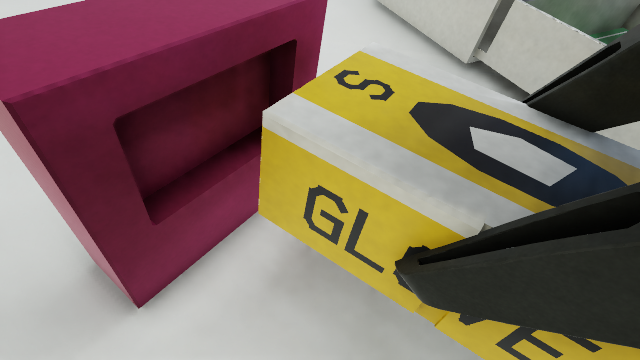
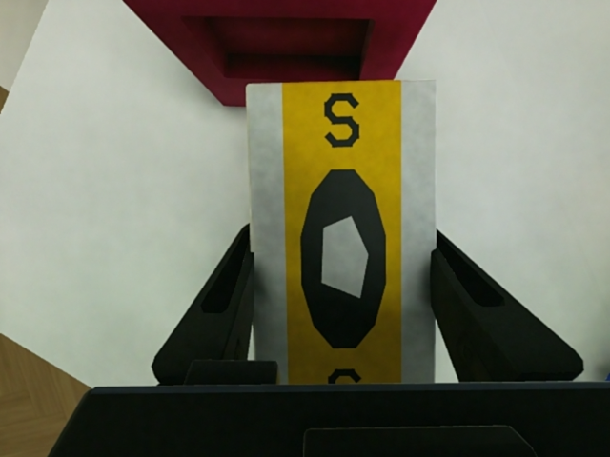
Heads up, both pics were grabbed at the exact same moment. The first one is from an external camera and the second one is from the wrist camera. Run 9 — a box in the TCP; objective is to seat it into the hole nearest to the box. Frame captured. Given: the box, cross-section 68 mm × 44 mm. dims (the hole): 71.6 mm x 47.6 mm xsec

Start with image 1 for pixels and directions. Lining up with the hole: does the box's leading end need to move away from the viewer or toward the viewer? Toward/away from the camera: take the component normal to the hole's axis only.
toward

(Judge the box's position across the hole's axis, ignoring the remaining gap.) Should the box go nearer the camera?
Yes

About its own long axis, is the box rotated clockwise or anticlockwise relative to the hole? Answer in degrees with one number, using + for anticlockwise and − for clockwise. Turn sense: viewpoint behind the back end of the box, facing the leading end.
-3.0

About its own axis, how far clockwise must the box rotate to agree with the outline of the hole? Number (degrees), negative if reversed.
-3.0

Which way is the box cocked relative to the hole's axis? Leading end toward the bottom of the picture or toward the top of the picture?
down

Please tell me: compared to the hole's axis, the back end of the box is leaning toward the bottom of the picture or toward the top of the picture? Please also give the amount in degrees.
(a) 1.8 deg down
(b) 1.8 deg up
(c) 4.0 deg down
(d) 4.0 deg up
d

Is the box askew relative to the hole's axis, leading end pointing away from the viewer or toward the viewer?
toward

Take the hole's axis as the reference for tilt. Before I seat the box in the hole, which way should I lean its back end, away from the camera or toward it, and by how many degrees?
Toward the camera, by 2.3 degrees.
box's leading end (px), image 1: (317, 122)
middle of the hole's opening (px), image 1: (227, 129)
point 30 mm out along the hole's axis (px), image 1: (290, 173)
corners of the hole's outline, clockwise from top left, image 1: (111, 120), (297, 37), (288, 134), (153, 227)
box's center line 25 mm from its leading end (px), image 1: (376, 152)
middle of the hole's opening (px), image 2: (284, 54)
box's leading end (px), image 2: (335, 104)
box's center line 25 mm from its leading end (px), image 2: (336, 163)
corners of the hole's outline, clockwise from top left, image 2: (178, 15), (376, 18), (358, 82), (224, 78)
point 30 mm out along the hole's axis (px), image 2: (280, 123)
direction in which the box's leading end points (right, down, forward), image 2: [-0.02, -1.00, -0.05]
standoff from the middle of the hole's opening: 22.2 mm
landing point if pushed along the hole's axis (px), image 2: (338, 51)
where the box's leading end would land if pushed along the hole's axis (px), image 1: (273, 95)

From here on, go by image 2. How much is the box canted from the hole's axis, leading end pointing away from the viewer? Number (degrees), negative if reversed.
1.3
